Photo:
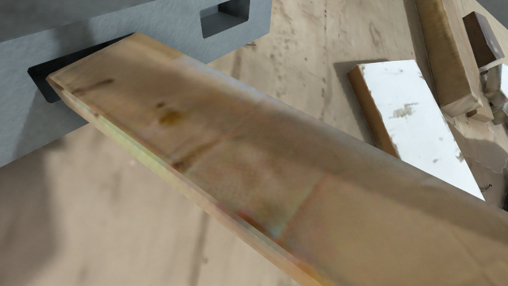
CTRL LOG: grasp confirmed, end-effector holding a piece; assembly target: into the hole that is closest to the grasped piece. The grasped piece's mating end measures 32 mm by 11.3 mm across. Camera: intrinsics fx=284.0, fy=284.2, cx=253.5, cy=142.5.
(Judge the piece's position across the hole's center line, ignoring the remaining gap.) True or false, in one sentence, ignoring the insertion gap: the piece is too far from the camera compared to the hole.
True, it is too far from the camera.
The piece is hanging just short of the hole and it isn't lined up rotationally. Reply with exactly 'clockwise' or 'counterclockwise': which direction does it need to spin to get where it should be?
clockwise
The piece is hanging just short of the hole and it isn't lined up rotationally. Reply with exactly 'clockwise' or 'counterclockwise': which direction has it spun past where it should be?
counterclockwise
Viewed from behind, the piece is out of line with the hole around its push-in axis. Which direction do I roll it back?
Clockwise
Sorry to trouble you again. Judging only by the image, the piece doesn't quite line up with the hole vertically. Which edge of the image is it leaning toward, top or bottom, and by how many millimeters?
Top, 1.7 mm
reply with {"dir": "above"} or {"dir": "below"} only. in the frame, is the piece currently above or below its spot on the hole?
{"dir": "above"}
